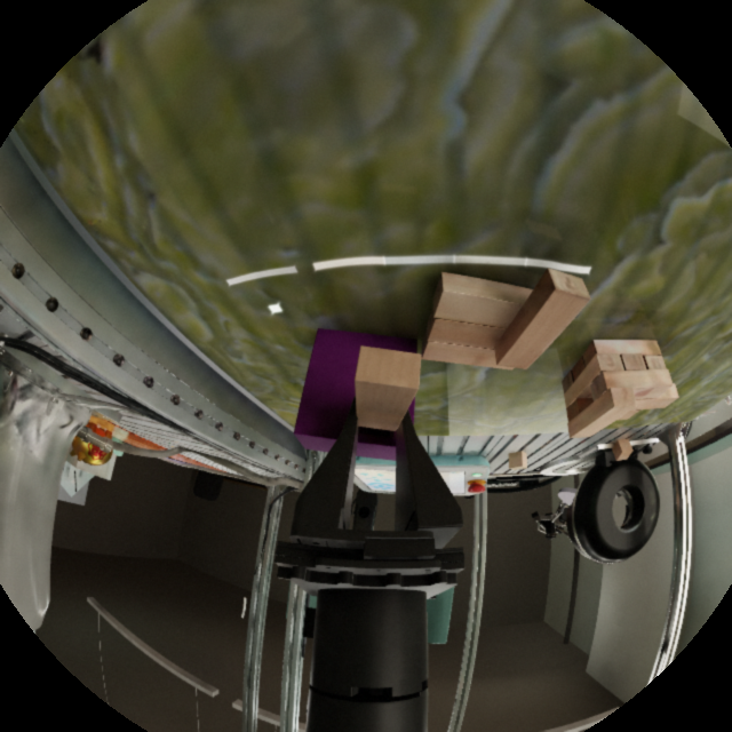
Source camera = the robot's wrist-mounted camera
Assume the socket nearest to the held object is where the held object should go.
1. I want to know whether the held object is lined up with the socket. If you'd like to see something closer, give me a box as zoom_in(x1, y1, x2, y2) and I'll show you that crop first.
zoom_in(300, 310, 440, 450)
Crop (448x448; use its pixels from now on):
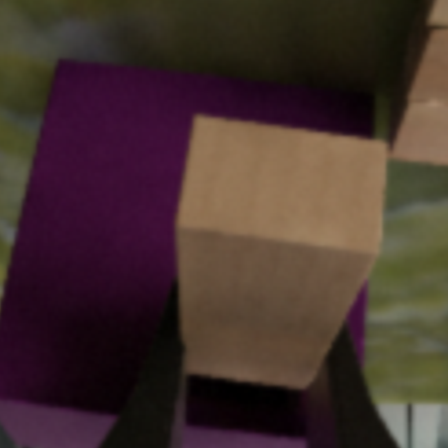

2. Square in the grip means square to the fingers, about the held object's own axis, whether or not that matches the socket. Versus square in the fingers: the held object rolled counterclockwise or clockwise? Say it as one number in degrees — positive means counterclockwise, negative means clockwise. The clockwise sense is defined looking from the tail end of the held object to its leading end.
-6

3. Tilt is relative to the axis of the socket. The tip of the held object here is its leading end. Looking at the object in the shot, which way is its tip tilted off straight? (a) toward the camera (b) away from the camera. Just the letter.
b

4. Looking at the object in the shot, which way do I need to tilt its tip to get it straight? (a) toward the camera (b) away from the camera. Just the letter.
a

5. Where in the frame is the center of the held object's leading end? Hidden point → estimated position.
(249, 344)

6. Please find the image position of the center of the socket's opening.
(236, 358)

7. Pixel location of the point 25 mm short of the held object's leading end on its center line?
(258, 306)

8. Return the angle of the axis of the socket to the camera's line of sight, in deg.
18

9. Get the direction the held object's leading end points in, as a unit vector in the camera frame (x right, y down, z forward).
[-0.02, 0.42, 0.91]

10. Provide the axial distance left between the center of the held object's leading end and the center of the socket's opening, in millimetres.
8

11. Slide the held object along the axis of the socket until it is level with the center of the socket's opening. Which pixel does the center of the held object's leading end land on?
(247, 357)
